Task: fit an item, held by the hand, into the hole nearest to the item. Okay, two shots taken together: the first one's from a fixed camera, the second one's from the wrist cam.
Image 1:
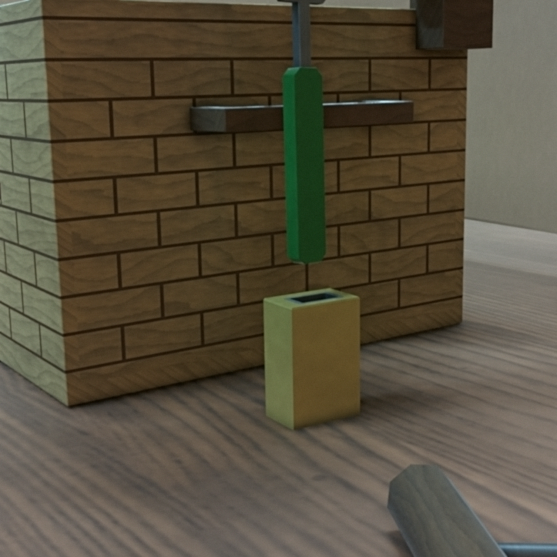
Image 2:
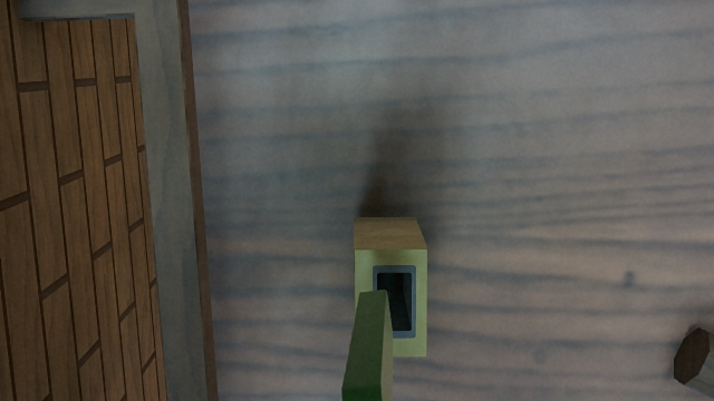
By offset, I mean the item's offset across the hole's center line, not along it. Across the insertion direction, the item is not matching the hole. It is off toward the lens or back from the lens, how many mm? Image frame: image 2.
Toward the lens, 0.9 mm.
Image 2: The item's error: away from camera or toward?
Toward the camera.
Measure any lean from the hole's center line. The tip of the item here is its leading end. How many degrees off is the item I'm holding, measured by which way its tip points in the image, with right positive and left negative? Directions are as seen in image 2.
2.8°
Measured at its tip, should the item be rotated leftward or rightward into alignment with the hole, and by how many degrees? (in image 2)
Leftward, 2.8°
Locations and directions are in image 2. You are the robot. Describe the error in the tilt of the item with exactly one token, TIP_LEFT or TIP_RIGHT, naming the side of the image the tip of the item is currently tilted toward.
TIP_RIGHT
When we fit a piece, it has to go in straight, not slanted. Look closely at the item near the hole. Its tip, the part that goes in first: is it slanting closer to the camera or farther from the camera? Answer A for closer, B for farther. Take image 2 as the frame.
B
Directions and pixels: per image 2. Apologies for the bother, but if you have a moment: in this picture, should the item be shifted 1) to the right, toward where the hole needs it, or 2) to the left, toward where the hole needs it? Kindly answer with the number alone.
1
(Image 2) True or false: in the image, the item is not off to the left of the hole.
False
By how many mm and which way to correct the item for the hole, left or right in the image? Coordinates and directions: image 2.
4.4 mm right
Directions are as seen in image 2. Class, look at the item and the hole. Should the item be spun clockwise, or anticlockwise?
clockwise
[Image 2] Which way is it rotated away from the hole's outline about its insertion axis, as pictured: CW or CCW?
CCW
